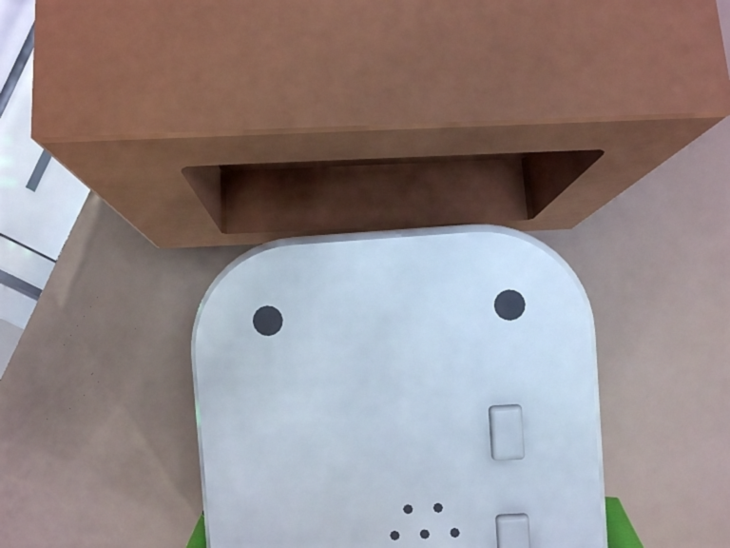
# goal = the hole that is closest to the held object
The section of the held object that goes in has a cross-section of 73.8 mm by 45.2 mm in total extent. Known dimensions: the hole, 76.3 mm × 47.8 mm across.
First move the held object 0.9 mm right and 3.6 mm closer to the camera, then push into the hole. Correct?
Not yet. Tilt the held object's tail end 12.6° closer to the camera, pivoting on its leading end. Twist it 6.5° clockwise, as seen from its tail end. Then make that move, and slide it straight in.
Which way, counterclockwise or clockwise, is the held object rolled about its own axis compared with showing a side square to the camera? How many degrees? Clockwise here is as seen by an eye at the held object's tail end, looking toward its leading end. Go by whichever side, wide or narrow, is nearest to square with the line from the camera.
1.3° counterclockwise
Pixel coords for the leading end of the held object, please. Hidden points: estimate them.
[384, 233]
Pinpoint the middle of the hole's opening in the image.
[386, 198]
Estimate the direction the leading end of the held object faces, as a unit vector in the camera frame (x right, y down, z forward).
[-0.07, -1.00, -0.04]
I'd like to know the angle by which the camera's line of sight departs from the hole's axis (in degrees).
73.1
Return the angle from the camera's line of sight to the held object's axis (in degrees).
88.7
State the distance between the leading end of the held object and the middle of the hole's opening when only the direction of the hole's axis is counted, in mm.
6.6
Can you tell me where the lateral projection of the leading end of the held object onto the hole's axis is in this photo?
[388, 228]
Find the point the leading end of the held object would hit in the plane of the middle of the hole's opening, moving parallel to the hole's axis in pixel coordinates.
[382, 203]
